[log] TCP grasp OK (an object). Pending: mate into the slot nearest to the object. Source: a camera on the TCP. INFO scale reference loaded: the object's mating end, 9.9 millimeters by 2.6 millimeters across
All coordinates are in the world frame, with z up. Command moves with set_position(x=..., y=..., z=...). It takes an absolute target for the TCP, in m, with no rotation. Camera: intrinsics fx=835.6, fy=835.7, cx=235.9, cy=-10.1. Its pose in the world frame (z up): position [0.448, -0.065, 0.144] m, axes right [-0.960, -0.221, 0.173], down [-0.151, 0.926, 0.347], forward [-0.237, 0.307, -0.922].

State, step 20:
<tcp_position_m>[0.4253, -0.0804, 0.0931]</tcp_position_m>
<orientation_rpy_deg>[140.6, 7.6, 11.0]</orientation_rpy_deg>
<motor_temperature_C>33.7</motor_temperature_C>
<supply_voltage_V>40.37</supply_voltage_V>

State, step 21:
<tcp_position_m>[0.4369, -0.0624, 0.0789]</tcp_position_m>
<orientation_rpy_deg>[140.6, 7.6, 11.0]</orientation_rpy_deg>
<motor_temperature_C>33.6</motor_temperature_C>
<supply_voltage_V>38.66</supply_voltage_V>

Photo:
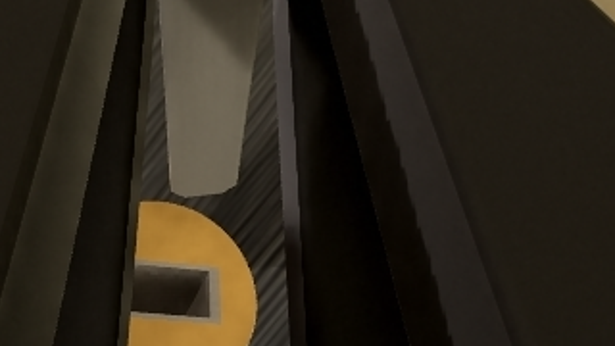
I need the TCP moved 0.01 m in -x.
set_position(x=0.4269, y=-0.0624, z=0.0789)
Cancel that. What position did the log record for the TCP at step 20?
[0.4253, -0.0804, 0.0931]
